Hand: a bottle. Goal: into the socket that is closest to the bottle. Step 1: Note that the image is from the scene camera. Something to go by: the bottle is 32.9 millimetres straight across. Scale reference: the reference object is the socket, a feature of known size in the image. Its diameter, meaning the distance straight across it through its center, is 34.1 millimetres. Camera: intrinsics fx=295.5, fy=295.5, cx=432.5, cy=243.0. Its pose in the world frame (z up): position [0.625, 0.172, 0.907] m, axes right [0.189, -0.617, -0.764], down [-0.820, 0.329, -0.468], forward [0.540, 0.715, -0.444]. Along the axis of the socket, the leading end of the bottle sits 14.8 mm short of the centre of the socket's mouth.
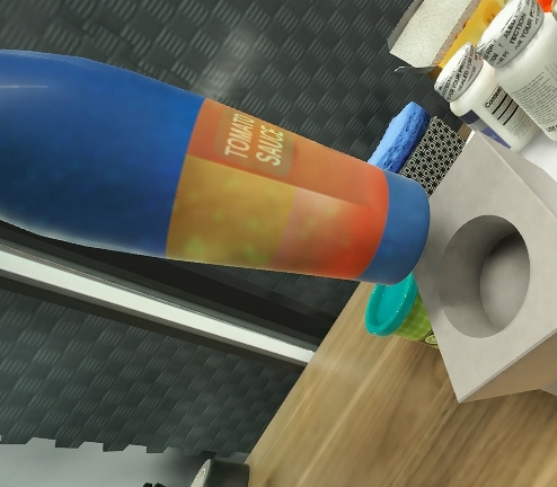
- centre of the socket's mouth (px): (476,274)
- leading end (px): (399,232)
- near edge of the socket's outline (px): (528,288)
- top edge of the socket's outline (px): (489,214)
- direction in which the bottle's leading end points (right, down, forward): [0.77, 0.19, 0.60]
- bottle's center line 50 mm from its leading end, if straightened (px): (194,182)
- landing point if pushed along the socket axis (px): (437,241)

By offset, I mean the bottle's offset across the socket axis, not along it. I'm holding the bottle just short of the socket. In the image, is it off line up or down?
up

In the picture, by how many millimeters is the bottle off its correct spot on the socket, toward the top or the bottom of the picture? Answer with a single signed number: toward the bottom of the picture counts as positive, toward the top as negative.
-7.0 mm

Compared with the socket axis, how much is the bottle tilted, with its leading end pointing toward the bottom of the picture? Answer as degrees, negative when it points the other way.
0

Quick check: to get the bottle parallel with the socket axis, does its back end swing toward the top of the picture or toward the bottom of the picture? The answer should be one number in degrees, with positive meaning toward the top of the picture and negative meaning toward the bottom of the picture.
0

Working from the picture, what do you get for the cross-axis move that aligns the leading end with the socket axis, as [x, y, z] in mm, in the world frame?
[-14.8, -16.1, -4.9]

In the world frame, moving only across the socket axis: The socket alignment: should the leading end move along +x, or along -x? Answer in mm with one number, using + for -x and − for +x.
+14.8

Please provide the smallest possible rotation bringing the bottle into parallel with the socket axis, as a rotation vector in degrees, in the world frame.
[-1, 0, 0]

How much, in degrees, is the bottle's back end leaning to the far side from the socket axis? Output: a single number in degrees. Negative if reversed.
-1

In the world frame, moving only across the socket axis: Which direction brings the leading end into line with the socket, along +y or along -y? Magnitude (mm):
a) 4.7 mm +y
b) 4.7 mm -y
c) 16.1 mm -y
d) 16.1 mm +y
c

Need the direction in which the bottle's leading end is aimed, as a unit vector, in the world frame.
[0.31, 0.02, -0.95]

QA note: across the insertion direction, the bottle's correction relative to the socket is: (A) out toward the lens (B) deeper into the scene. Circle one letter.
A
